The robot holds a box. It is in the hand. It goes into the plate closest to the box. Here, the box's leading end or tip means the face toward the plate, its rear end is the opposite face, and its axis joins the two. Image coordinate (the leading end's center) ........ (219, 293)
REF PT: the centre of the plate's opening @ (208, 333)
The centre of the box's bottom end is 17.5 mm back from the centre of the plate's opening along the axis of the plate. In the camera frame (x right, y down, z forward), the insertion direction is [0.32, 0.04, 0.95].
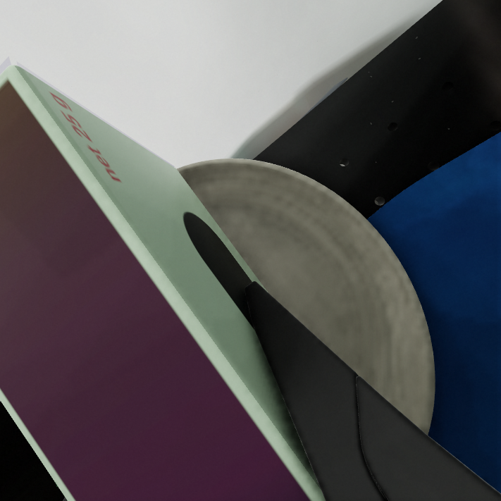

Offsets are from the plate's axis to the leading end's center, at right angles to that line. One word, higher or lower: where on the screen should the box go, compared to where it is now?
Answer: lower

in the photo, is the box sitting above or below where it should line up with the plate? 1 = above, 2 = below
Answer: 1

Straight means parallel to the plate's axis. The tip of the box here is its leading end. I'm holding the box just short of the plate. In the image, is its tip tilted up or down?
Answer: Up

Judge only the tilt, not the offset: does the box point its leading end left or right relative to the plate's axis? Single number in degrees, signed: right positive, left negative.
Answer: -12

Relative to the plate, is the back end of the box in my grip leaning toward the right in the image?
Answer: Yes

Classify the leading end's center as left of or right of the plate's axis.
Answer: Right

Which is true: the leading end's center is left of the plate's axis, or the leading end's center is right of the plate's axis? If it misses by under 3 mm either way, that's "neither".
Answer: Right

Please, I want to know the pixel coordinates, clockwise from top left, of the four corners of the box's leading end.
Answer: (116, 216), (175, 167), (331, 378), (262, 418)

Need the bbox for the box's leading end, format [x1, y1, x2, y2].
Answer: [116, 167, 331, 418]

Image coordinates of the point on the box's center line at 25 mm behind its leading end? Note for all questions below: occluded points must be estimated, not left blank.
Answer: (206, 320)

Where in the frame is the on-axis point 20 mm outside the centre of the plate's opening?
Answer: (189, 352)

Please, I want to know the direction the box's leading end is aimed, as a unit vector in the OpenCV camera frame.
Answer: [0.12, -0.05, 0.99]

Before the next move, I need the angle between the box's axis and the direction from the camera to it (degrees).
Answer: 23

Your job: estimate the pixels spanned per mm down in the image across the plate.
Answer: 1.8

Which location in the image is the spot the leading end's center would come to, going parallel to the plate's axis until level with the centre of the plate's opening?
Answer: (231, 285)

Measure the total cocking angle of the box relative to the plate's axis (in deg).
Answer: 13
